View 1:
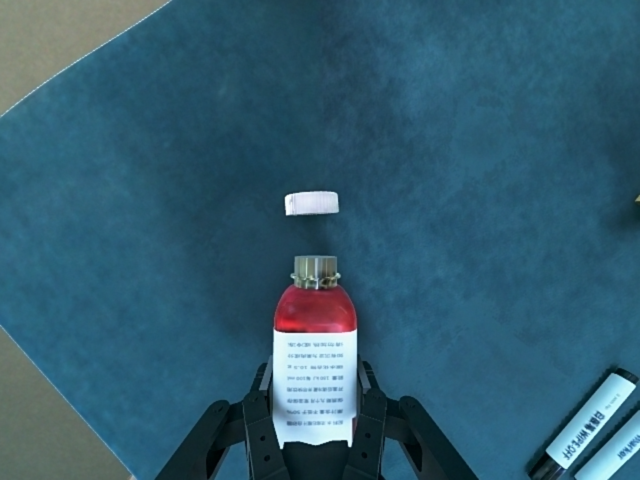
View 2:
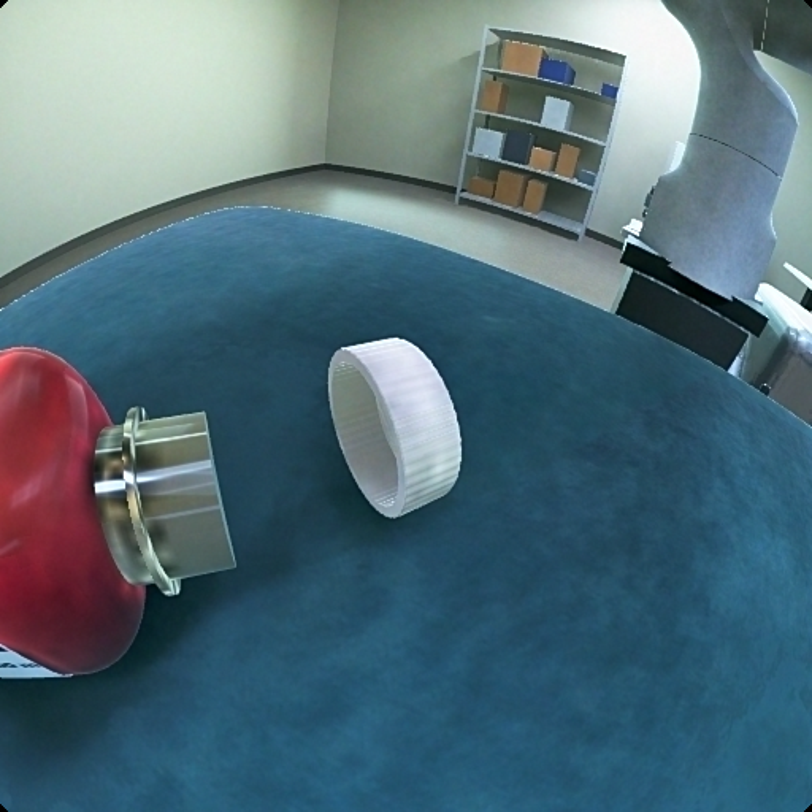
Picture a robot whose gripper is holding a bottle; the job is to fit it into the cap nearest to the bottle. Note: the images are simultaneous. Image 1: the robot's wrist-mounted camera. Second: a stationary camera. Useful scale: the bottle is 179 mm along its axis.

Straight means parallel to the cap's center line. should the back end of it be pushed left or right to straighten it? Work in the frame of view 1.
right

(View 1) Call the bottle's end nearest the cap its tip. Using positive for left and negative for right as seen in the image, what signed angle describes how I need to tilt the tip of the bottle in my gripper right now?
4°

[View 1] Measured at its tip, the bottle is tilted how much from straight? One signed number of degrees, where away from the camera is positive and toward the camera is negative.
+7°

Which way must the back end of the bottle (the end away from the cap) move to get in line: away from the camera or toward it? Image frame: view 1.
Away from the camera

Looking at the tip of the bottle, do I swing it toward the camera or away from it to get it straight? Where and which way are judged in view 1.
Toward

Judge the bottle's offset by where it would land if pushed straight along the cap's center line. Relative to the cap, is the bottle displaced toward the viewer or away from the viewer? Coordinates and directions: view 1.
Away from the viewer
